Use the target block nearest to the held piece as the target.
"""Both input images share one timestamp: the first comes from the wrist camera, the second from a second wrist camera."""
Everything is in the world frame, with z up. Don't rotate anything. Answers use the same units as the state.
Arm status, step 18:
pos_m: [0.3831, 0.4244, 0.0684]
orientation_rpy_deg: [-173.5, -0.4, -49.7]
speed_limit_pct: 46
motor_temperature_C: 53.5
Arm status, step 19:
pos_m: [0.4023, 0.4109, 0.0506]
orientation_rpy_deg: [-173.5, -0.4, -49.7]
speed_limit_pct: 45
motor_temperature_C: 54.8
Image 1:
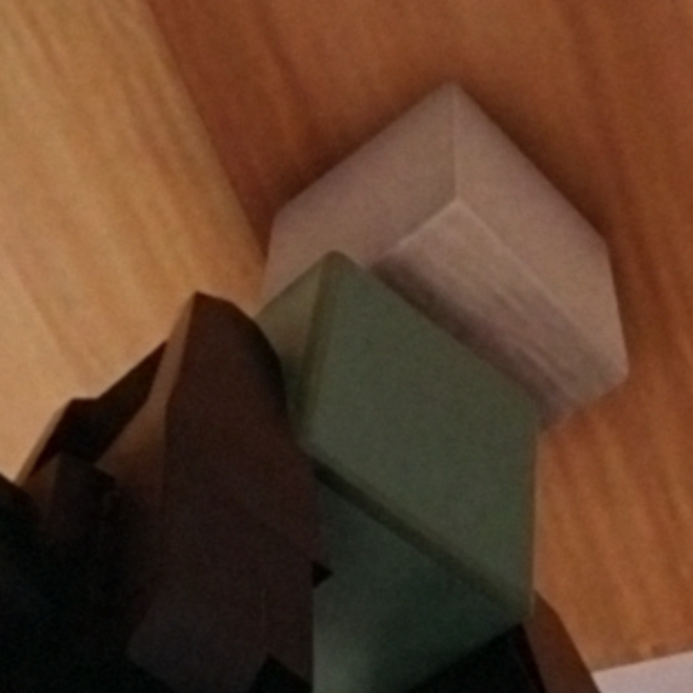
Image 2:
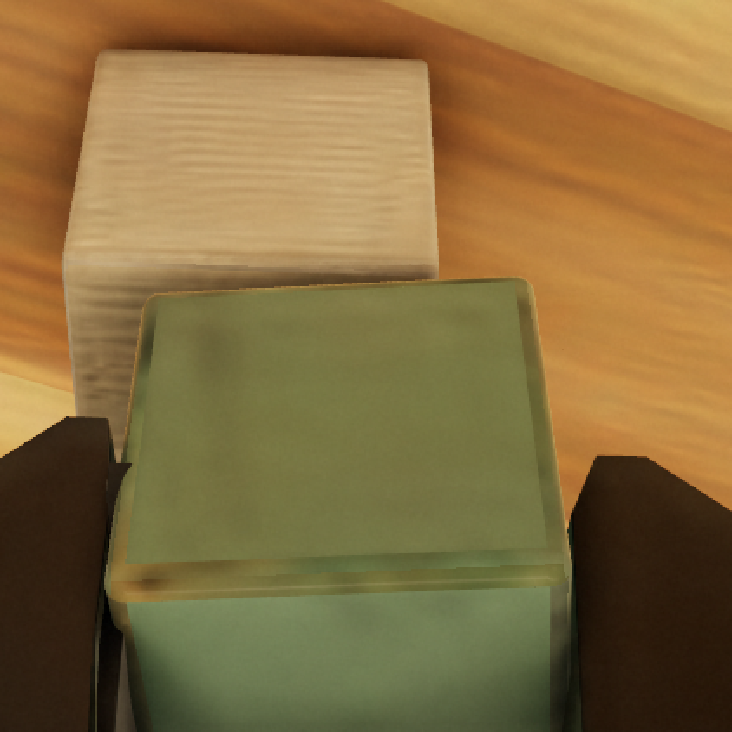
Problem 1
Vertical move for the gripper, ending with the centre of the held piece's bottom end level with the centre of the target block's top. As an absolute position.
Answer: [0.4023, 0.4109, 0.0419]
